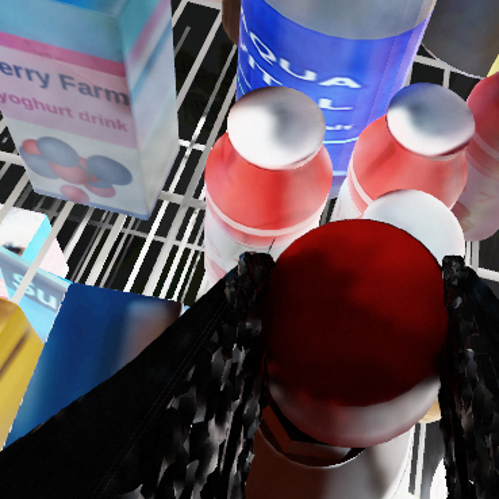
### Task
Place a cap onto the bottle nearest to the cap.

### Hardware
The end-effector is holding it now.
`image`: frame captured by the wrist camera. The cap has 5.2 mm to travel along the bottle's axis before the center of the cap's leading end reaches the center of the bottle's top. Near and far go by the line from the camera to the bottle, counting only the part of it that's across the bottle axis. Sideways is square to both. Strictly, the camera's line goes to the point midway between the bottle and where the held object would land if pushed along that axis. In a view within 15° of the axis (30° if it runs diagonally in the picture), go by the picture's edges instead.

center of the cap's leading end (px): [356, 342]
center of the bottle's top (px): [331, 364]
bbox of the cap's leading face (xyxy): [263, 258, 448, 447]
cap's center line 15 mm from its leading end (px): [356, 302]
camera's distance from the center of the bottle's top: 11.4 cm
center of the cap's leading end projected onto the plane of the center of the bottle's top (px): [350, 351]
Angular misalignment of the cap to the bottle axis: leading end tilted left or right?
right
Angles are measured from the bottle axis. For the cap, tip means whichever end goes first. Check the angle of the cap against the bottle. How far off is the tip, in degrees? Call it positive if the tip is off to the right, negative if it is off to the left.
+12°
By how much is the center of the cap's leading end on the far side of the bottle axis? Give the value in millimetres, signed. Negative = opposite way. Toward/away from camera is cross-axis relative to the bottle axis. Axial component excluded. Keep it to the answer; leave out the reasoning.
4
